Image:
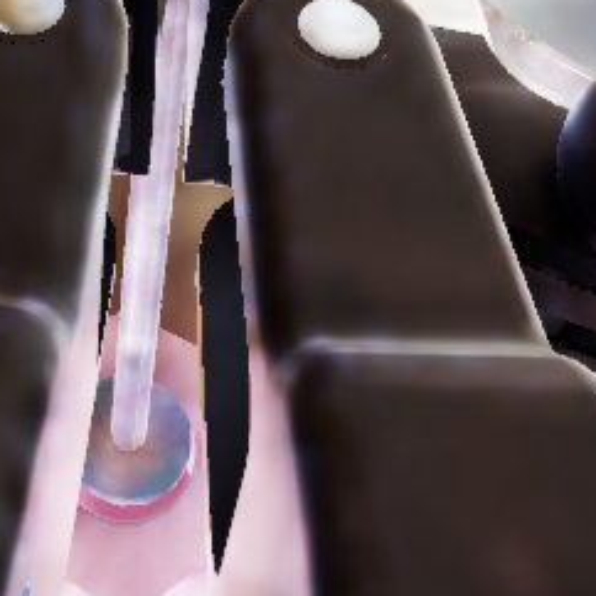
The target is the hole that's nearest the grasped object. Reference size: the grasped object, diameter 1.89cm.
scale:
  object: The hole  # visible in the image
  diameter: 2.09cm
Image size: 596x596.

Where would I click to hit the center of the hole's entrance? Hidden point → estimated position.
[126, 446]
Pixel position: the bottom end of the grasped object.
[127, 440]
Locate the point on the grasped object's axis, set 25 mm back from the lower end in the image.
[136, 341]
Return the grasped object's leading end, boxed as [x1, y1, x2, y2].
[64, 380, 190, 507]
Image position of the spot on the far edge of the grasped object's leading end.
[125, 380]
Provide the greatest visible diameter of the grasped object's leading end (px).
128
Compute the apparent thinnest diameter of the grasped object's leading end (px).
124
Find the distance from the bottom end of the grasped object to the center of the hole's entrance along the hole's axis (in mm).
2.1
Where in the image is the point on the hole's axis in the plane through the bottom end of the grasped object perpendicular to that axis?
[126, 439]
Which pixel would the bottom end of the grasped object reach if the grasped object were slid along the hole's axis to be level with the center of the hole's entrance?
[127, 447]
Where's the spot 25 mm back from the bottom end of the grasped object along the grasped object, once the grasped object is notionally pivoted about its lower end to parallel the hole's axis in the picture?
[125, 355]
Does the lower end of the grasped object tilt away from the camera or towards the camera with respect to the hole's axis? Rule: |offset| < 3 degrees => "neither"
towards
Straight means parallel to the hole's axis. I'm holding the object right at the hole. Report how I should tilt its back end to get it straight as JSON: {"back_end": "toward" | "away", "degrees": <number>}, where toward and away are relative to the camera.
{"back_end": "toward", "degrees": 4}
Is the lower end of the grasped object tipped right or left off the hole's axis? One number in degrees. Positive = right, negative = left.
-4
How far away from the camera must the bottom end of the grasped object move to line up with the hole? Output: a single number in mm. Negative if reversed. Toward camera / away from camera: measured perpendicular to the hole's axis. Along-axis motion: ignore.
0.1
